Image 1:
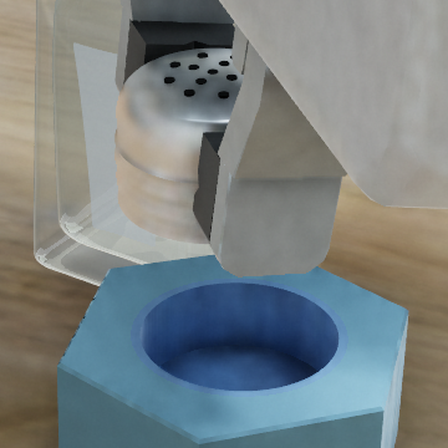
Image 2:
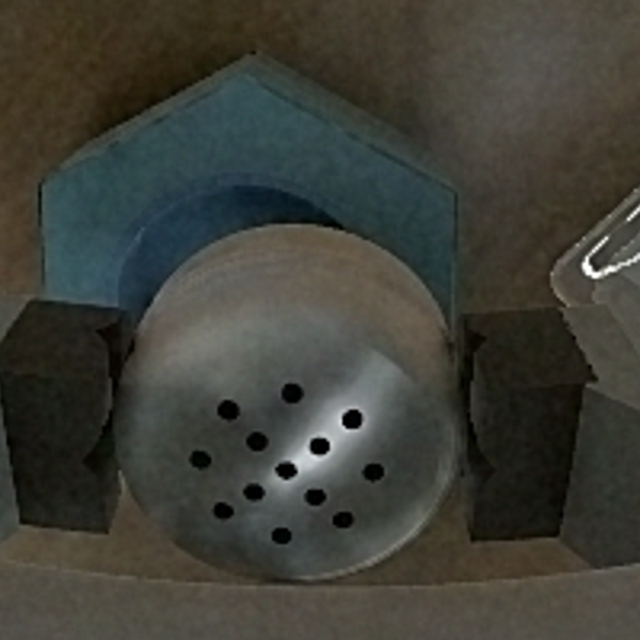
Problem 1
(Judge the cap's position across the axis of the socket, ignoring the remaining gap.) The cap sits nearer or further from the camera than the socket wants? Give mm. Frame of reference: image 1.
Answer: Further, 5.7 mm.

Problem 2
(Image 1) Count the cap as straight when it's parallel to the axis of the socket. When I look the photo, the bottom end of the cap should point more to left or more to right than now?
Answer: left

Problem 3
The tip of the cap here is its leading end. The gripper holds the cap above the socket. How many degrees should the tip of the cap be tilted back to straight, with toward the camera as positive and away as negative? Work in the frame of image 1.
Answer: +2°

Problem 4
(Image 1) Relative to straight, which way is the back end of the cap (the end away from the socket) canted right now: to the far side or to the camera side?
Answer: Camera side

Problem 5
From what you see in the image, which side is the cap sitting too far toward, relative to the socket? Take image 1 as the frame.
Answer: The left

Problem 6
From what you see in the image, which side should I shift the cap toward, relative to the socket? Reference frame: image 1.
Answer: The right
